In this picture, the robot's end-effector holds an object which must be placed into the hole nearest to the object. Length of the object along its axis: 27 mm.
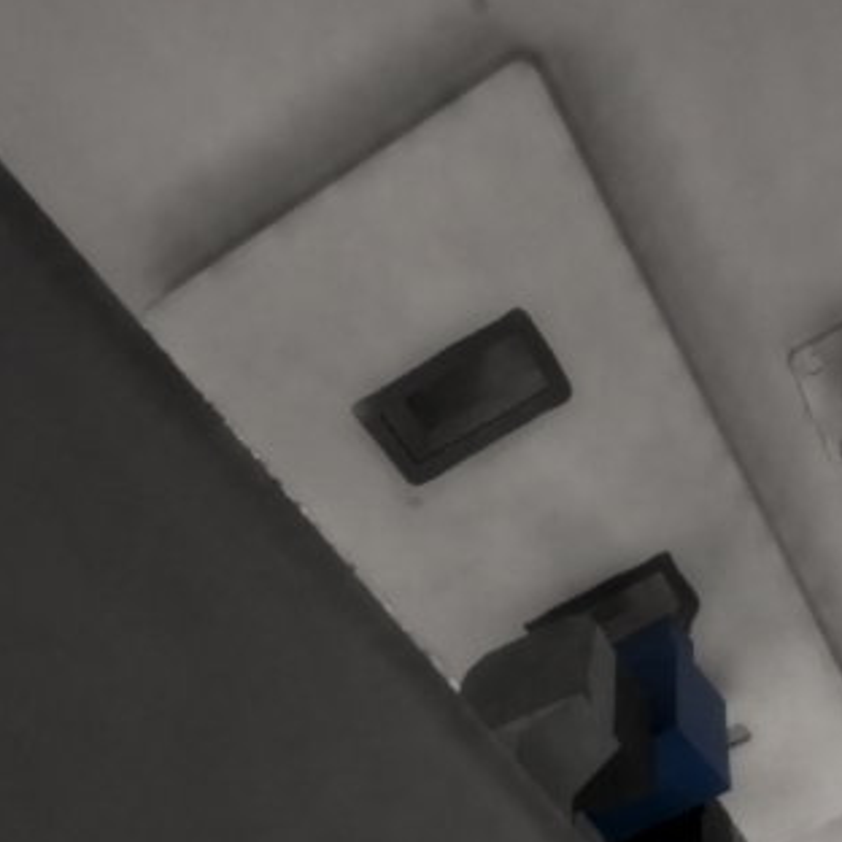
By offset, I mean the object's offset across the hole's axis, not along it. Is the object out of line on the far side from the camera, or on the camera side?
On the far side from the camera, 2.7 mm.

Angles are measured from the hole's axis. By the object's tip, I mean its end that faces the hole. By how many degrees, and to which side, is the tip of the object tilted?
5° to the right

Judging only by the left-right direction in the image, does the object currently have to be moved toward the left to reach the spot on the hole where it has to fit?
Yes
